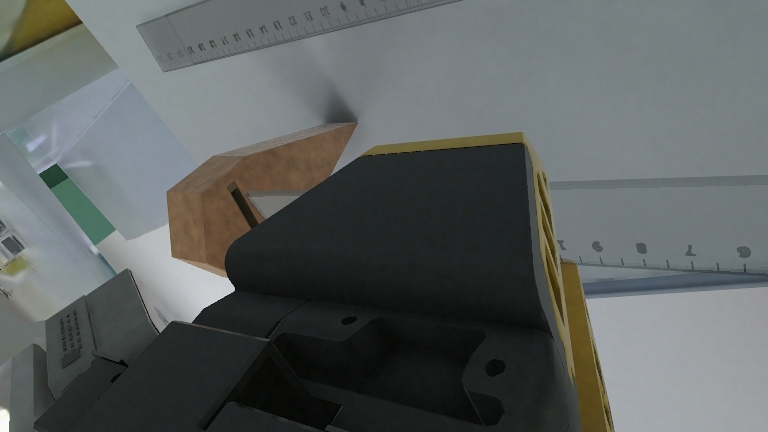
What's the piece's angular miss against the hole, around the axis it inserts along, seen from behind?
8 degrees counterclockwise
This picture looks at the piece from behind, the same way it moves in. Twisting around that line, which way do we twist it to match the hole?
Clockwise.
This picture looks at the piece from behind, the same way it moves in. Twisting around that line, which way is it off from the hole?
Counterclockwise.
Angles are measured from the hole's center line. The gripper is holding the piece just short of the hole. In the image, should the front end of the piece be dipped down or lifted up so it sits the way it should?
up
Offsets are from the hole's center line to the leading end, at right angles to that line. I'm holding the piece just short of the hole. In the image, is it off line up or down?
up
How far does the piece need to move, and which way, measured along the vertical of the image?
0.7 mm toward the bottom
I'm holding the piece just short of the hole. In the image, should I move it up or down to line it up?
down
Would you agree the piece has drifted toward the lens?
Yes
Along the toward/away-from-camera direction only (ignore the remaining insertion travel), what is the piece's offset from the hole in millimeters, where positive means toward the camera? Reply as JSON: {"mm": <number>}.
{"mm": 6.4}
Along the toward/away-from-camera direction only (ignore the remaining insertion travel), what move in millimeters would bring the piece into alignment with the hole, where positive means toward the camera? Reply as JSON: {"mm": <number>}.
{"mm": -6.4}
